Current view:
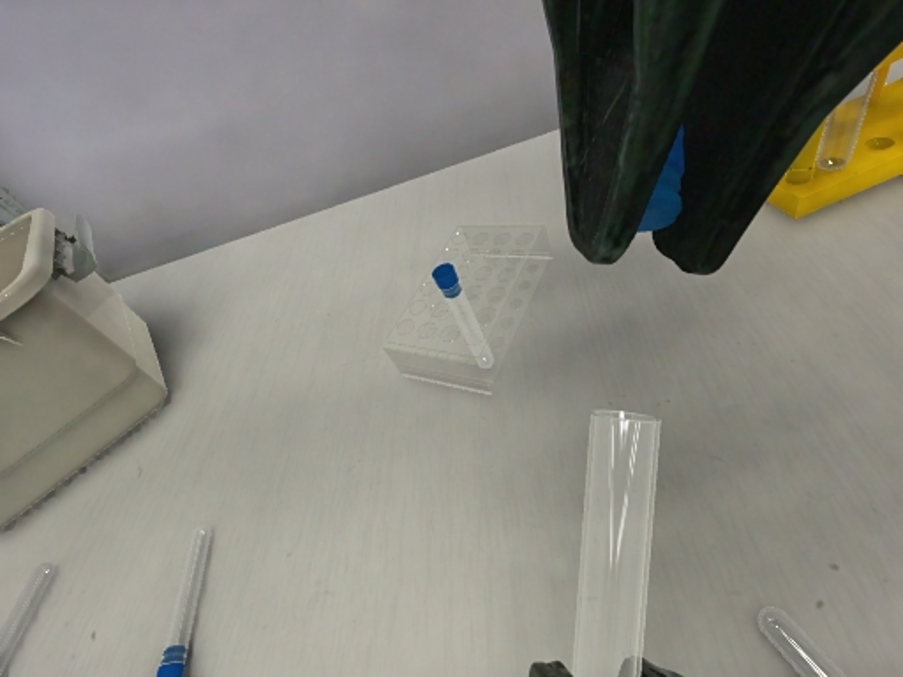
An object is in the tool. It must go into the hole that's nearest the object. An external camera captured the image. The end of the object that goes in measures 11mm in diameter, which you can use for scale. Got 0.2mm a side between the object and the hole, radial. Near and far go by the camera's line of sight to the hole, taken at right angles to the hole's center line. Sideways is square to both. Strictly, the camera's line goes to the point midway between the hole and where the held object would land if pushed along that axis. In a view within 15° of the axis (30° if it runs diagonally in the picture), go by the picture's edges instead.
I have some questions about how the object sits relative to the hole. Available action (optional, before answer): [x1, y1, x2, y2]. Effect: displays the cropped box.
[470, 180, 770, 480]
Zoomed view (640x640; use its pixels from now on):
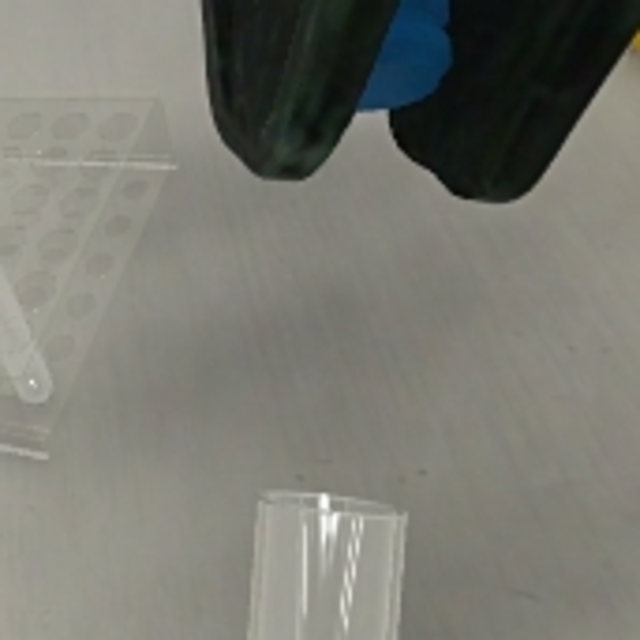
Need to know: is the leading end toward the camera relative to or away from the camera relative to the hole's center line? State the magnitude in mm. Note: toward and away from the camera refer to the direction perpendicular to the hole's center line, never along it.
Unclear from this view: probably between 7 mm toward and 5 mm away. I'd look again from closer, or from another side.
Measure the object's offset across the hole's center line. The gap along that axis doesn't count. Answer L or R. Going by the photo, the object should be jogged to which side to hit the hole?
L
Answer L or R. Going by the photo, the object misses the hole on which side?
R
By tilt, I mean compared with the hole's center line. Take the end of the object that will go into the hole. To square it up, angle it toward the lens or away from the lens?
Away from the lens
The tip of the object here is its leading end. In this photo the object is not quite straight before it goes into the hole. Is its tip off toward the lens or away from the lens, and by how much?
Toward the lens, 8°
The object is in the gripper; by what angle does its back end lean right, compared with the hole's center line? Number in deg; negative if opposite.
-6
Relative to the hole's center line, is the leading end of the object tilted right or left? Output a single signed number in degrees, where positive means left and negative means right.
-6
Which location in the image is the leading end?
(378, 88)
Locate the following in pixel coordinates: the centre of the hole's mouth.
(330, 502)
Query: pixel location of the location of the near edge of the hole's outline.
(329, 510)
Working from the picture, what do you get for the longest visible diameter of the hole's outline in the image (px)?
142 px
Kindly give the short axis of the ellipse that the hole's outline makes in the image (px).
15 px
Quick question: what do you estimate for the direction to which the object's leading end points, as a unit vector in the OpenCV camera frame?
[-0.05, 0.98, -0.18]
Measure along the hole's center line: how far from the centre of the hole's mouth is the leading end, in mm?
35 mm
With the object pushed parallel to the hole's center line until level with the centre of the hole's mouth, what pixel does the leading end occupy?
(347, 508)
